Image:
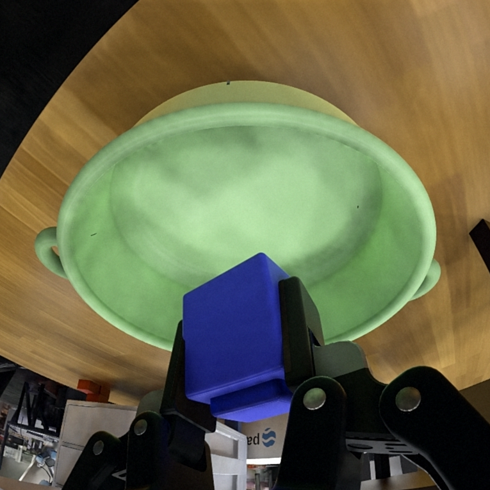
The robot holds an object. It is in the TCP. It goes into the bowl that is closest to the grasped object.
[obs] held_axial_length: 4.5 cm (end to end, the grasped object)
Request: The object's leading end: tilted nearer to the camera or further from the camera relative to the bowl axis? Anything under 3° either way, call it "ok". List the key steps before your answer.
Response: If it were straight, the object would be seen about 57° from end-on
It's seen about 56° from end-on
Its rear end leans 57 - 56 = 1° nearer to the camera, so its leading end points further from the camera
Final answer: ok
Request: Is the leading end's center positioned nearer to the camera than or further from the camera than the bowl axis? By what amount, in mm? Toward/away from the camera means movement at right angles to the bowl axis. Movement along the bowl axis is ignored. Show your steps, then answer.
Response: Leading end at [245, 292], bowl at [246, 295]
Gap along the axis ≈ 4.4 mm
Pushed straight in, it lands at [245, 282]
Its miss has a component of 13.3 px nearer to the camera
Scale that way ≈ 1.42 px/mm
Offset = 13.3 / 1.42 = 9.4 mm
Final answer: nearer, 9.4 mm
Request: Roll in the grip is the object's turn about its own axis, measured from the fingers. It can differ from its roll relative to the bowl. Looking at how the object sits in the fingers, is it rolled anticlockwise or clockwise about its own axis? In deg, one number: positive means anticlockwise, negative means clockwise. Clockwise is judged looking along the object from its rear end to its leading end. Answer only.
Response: 7
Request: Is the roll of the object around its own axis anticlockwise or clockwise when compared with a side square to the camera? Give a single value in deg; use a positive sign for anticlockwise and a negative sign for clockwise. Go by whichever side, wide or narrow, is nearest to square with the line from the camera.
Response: 32
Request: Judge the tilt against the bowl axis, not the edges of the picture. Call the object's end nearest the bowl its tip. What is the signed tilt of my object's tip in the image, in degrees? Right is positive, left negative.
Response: -7°
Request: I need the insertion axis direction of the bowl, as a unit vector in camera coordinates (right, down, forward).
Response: [0.03, -0.75, 0.67]
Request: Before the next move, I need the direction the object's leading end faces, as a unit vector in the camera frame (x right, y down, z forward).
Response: [-0.09, -0.72, 0.68]
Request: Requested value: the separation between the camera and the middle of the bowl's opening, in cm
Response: 12.7 cm
